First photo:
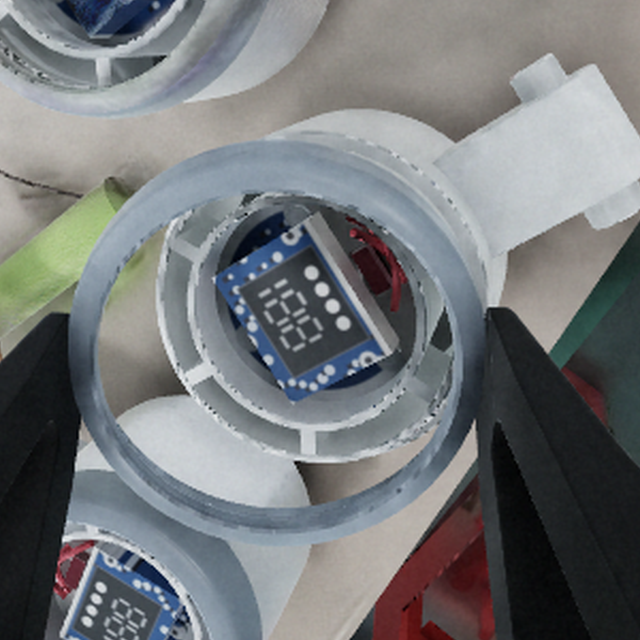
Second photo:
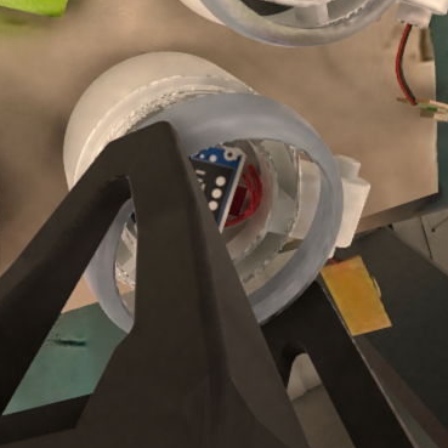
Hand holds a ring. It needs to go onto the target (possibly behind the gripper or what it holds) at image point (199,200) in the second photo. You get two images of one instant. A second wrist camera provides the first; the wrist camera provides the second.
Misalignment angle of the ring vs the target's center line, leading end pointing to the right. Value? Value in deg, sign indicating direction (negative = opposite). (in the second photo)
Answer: -9.0
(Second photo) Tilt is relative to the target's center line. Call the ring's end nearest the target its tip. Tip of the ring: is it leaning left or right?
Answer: Left.
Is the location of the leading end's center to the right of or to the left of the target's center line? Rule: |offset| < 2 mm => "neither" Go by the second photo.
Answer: neither
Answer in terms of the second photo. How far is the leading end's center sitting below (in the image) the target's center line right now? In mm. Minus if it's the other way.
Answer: 0
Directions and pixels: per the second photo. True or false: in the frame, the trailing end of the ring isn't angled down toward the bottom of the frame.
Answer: False
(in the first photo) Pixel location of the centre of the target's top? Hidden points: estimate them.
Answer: (300, 317)
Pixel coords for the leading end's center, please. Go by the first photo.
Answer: (276, 340)
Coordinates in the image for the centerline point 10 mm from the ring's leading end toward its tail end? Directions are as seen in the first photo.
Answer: (273, 367)
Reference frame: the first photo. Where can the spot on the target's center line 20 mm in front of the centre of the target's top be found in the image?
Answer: (258, 362)
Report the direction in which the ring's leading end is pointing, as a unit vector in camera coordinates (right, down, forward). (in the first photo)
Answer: [0.06, -0.28, 0.96]
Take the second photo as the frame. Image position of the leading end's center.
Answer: (209, 215)
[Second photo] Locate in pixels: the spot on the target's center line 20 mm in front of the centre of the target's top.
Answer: (221, 231)
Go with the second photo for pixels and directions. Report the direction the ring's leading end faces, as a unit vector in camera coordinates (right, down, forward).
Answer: [-0.38, -0.42, 0.82]
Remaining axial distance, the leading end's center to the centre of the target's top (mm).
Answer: 11 mm
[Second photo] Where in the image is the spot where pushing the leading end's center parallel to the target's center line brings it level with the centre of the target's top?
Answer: (197, 199)
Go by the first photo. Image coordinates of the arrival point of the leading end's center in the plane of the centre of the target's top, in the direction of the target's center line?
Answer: (297, 317)
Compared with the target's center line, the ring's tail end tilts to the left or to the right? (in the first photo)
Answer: right
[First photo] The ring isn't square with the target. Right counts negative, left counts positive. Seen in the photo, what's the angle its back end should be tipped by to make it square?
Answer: 16.3°
